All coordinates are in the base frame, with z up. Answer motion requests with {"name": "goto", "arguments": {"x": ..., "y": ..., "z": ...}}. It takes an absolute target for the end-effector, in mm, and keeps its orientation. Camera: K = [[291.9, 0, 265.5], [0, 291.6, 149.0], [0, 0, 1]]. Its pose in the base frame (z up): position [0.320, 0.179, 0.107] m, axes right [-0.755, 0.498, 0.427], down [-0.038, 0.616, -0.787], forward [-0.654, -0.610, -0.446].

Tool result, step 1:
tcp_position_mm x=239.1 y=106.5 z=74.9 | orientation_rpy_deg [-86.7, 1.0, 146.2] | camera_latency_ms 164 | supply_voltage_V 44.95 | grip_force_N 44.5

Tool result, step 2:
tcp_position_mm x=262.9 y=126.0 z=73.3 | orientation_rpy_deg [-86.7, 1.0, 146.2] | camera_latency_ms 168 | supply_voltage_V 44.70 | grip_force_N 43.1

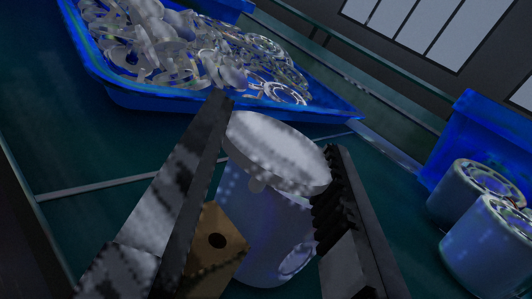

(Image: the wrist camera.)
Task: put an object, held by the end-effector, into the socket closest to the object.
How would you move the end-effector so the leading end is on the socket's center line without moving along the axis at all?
{"name": "goto", "arguments": {"x": 262.0, "y": 122.3, "z": 73.3}}
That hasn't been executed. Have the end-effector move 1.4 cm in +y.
{"name": "goto", "arguments": {"x": 262.9, "y": 140.0, "z": 73.3}}
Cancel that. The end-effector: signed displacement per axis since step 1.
x=23.8 y=19.5 z=-1.6
